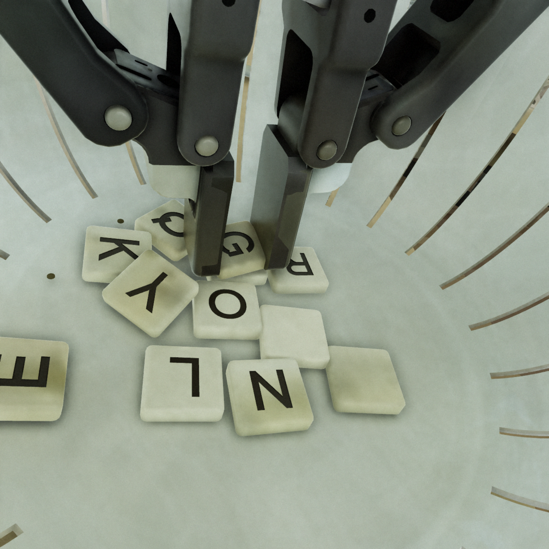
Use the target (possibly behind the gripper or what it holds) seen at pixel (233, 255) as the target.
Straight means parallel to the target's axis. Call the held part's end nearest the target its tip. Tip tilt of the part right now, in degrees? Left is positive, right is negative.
-3°

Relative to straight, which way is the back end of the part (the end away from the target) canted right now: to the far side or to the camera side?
Camera side

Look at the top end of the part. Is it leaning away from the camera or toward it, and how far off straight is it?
Toward the camera, 3 degrees

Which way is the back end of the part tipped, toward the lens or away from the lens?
Toward the lens

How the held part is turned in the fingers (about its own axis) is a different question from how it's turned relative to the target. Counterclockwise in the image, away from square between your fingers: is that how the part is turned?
Yes

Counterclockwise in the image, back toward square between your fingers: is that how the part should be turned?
No

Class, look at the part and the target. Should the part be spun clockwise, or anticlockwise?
clockwise

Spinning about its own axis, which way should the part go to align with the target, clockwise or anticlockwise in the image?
It should go clockwise.

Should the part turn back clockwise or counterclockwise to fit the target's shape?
clockwise
